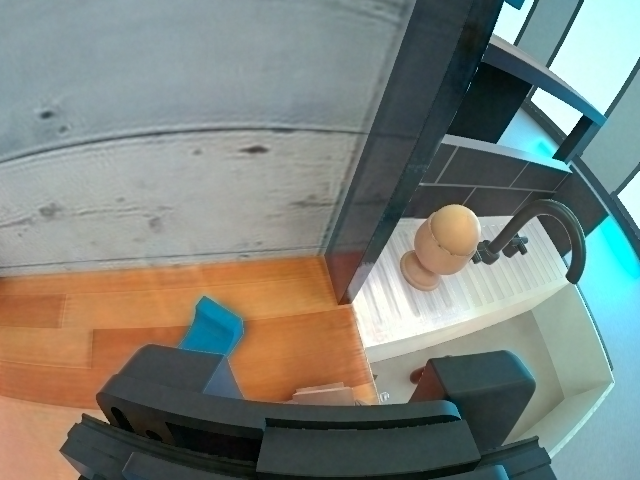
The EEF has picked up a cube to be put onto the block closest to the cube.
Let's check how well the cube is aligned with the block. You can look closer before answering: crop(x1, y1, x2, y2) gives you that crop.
crop(280, 360, 390, 470)
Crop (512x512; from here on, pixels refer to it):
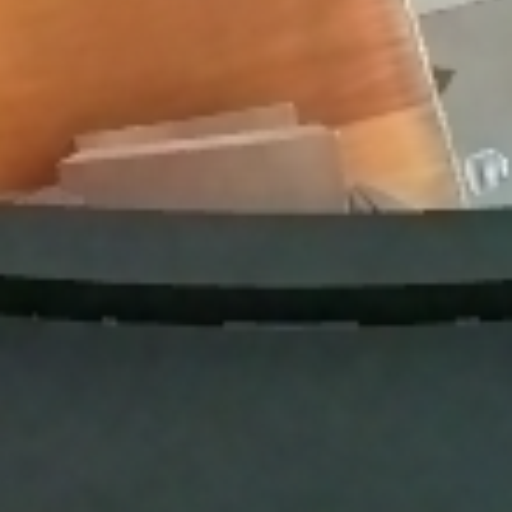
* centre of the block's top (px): (205, 223)
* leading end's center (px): (216, 248)
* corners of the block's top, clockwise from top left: (70, 134), (296, 100), (339, 305), (107, 349)
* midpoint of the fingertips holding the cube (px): (210, 210)
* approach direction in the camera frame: [-0.20, 0.58, 0.79]
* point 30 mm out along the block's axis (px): (262, 207)

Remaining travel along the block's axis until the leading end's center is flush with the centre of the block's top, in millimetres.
Can't tell exactly from nearly end-on: about 4 to 24 mm. A look from the side would settle it.
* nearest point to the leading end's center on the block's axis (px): (218, 220)
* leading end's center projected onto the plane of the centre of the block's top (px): (202, 250)

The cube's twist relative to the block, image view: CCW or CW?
CW

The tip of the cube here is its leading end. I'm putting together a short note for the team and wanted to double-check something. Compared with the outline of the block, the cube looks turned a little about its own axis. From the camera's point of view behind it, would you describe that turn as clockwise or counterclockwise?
Clockwise

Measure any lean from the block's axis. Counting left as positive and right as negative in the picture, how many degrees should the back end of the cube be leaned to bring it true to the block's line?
-13°

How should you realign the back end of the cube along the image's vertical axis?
Tilt it up

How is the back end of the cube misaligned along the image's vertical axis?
Tilted down

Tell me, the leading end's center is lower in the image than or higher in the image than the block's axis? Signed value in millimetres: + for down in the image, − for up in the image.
4

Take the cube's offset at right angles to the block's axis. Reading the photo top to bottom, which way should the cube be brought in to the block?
Toward the top
